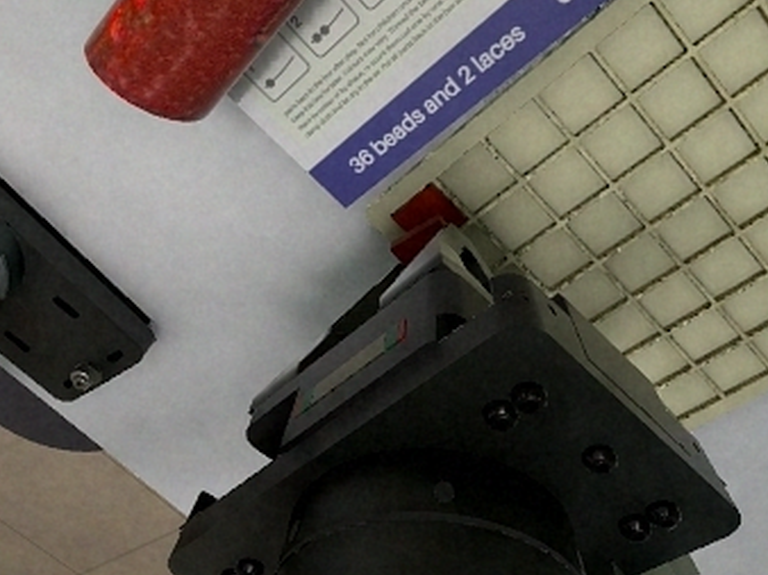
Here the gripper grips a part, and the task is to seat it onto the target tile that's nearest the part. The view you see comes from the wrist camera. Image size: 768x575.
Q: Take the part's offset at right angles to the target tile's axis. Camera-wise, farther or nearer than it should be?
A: Farther
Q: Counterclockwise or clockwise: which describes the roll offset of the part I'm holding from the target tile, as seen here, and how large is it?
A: Clockwise, 9°.
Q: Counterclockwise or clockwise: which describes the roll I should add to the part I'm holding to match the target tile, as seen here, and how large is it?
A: Counterclockwise, 9°.
